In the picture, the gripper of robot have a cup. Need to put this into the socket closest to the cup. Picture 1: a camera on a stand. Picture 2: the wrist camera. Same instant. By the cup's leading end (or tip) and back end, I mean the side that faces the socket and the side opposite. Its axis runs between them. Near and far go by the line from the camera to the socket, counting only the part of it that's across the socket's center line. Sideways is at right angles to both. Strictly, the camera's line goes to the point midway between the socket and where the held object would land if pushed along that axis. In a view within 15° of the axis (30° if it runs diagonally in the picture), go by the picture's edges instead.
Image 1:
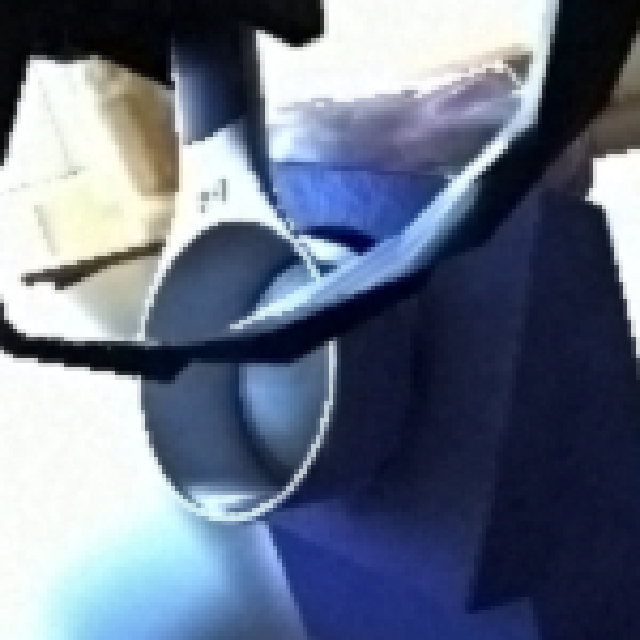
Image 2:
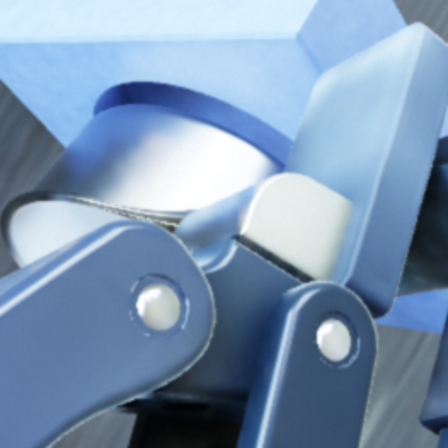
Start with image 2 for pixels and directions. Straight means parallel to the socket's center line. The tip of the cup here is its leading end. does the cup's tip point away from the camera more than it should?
yes

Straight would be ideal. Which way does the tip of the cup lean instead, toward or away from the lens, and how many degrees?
Away from the lens, 2.5°

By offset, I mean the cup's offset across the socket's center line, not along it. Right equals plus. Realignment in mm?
0.7 mm

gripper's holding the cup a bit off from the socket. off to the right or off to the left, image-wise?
to the left

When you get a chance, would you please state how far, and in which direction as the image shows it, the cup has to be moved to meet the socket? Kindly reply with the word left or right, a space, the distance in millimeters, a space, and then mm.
right 0.7 mm

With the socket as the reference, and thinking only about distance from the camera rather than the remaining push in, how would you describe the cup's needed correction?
Closer to the camera

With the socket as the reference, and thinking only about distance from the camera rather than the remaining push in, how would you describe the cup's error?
Further from the camera than the target

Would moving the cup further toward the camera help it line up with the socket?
Yes
